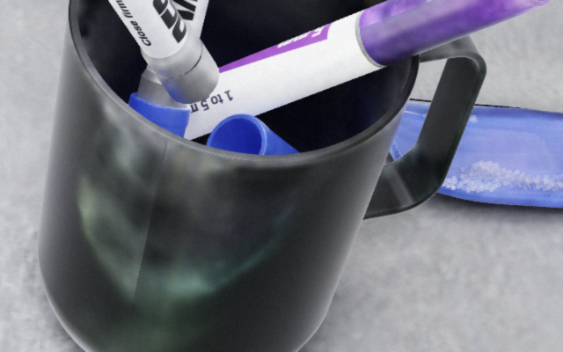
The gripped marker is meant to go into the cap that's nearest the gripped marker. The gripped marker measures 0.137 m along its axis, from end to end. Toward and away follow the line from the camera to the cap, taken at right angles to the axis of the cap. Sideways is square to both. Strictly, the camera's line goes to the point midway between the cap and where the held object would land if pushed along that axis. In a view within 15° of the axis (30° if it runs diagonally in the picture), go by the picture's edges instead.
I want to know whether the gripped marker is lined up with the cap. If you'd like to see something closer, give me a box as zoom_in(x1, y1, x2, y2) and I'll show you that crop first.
zoom_in(20, 30, 320, 330)
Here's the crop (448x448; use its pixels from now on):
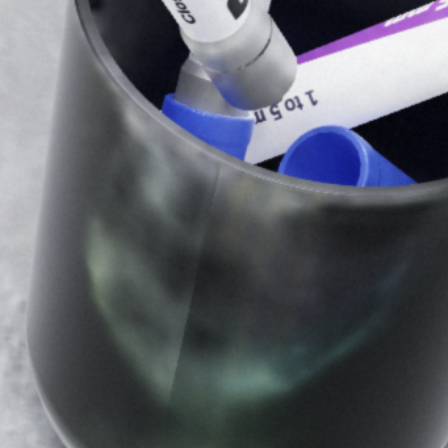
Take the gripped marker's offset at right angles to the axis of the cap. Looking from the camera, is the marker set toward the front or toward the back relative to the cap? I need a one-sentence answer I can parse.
It is set toward the front.
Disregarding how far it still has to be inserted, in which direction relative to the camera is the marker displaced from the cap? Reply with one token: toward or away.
toward
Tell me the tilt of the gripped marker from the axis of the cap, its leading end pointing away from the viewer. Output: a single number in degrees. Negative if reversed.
0
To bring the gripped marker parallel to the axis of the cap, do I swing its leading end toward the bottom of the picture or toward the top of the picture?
Up
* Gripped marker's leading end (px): (275, 100)
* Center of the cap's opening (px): (321, 173)
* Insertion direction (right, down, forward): [0.44, 0.32, 0.84]
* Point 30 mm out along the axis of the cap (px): (232, 109)
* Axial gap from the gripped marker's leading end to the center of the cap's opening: 23.5 mm
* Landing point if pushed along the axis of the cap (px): (344, 151)
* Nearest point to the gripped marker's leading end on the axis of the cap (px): (252, 123)
